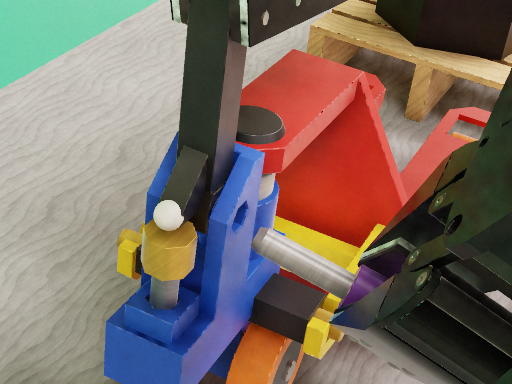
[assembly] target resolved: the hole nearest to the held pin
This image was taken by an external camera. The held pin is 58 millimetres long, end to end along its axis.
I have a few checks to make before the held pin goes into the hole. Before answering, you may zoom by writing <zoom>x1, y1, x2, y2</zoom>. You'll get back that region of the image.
<zoom>180, 160, 350, 330</zoom>
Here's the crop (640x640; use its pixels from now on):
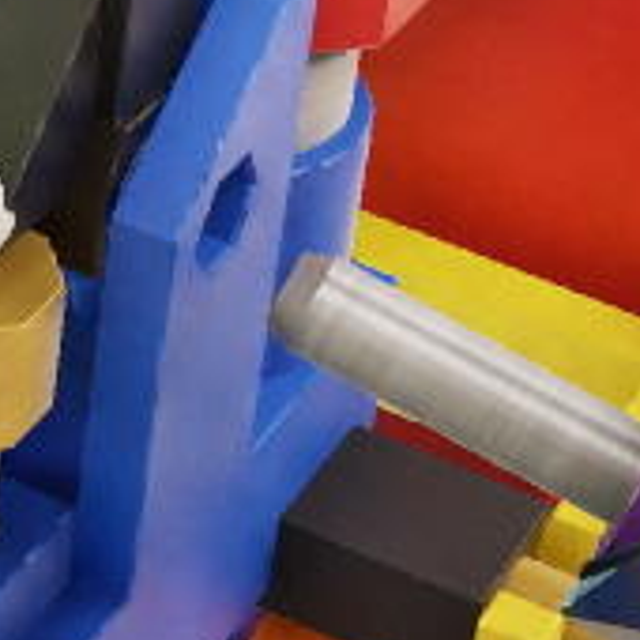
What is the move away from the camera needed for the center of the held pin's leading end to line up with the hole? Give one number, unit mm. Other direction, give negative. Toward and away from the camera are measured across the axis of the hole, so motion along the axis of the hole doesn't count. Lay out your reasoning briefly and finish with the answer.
Leading end at (283, 288), hole at (226, 216)
Gap along the axis ≈ 6.0 mm
Pushed straight in, it lands at (213, 259)
Its miss has a component of 4.6 px further from the camera
Scale that way ≈ 4.06 px/mm
Offset = 4.6 / 4.06 = 1.1 mm
So: -1.1
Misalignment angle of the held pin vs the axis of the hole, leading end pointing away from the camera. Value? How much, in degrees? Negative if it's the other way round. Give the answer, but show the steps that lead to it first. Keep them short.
If it were straight, the held pin would be seen about 73° from end-on
It's seen about 88° from end-on
Its back end leans 88 - 73 = 15° further from the camera, so its leading end points nearer to the camera
So: -15
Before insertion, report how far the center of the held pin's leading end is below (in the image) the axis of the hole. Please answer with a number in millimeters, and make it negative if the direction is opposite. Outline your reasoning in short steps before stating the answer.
Leading end at (283, 288), hole at (226, 216)
Gap along the axis ≈ 6.0 mm
Pushed straight in, it lands at (213, 259)
Its miss has a component of 43.9 px toward the bottom of the picture
Scale that way ≈ 13.16 px/mm
Offset = 43.9 / 13.16 = 3.3 mm
So: 3.3
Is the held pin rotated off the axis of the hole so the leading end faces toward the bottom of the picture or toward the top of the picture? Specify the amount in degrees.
up, 6°
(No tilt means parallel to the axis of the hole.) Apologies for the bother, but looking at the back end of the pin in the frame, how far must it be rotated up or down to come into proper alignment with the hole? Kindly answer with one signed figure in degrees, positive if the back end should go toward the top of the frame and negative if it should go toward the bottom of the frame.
+6°
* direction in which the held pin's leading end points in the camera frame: [-0.88, -0.47, 0.06]
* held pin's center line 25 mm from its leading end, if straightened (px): (585, 411)
